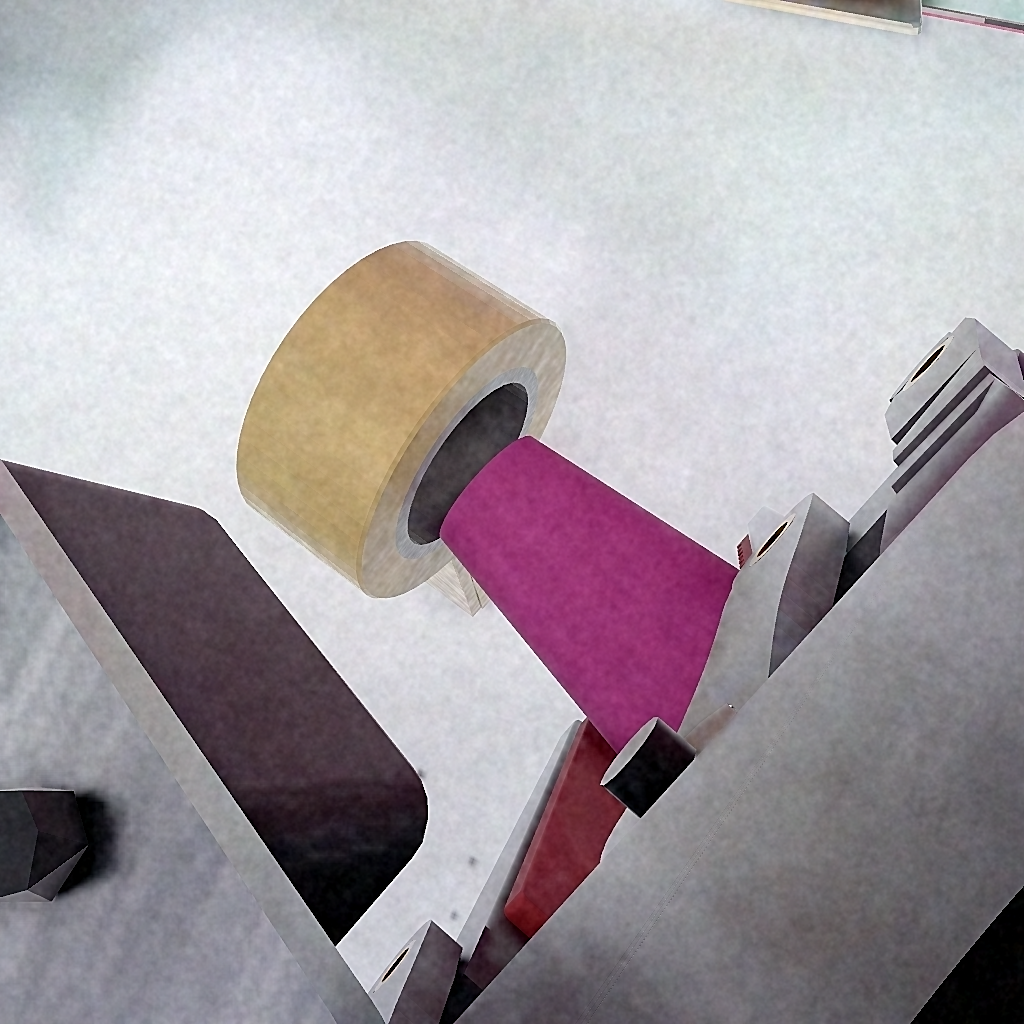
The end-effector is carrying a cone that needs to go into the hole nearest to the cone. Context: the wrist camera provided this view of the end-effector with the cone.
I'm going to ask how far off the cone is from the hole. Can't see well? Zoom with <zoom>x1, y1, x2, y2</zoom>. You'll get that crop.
<zoom>220, 220, 830, 830</zoom>
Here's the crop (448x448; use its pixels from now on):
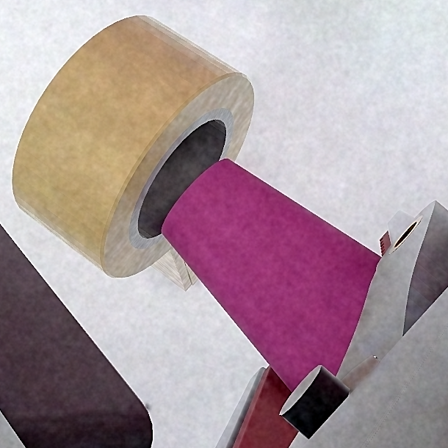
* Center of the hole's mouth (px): (183, 180)
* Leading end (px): (196, 197)
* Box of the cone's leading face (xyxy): [160, 157, 230, 235]
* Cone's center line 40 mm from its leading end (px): (339, 322)
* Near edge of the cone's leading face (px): (185, 190)
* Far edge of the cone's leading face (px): (205, 202)
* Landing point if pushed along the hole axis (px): (177, 184)
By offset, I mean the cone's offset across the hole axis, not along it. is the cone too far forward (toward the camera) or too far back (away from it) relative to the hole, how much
too far forward, 1.8 mm
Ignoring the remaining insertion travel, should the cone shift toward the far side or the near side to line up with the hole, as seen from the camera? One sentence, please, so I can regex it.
It should shift toward the far side.
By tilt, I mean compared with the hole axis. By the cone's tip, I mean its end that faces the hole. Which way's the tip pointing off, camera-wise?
Toward the camera.
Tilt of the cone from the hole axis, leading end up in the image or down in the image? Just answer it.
Up
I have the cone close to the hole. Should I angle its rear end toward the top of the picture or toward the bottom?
Top
